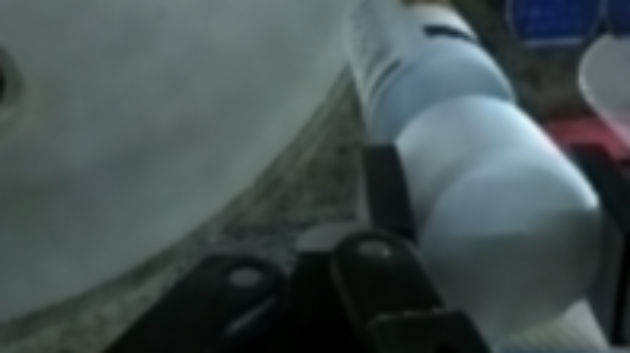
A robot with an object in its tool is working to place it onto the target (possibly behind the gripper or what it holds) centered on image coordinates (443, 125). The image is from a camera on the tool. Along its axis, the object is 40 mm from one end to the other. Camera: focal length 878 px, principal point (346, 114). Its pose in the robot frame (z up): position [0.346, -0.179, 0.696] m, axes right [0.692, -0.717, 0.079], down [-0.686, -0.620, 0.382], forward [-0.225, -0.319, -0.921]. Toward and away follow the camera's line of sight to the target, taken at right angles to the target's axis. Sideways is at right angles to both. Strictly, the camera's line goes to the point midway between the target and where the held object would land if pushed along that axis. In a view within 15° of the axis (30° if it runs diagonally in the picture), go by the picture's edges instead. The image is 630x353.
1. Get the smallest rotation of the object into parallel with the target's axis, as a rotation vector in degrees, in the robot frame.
[9, -4, 0]
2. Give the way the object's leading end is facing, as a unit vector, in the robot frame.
[-0.08, -0.15, -0.99]
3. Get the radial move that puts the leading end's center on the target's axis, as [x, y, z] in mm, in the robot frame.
[0.8, 2.7, 0.0]
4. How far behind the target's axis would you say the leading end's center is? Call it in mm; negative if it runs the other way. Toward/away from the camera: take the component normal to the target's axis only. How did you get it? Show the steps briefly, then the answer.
Leading end at (468, 175), target at (443, 125)
Gap along the axis ≈ 21.3 mm
Pushed straight on, it lands at (449, 134)
Its miss has a component of 10.8 px away from the viewer
Scale that way ≈ 3.9 px/mm
Offset = 10.8 / 3.9 = 2.8 mm
Final answer: 2.8
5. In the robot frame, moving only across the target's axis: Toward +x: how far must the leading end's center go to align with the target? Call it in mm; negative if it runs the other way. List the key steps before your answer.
Move to the right ≈ -0.3 mm, along [0.93, -0.36, 0.00]
Move away from the viewer ≈ -2.8 mm, along [-0.36, -0.93, 0.00]
x: -0.3 × 0.93 + -2.8 × -0.36 = 0.7 mm
Final answer: 0.7
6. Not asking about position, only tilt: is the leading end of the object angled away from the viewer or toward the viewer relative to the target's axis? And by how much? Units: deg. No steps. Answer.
10 degrees away
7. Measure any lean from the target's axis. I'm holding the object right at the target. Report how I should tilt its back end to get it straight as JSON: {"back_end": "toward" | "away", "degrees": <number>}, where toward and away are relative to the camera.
{"back_end": "away", "degrees": 10}
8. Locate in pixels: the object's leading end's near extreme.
(434, 102)
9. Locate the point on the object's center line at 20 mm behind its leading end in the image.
(485, 207)
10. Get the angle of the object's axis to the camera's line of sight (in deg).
19
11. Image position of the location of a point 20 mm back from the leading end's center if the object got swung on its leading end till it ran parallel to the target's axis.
(490, 223)
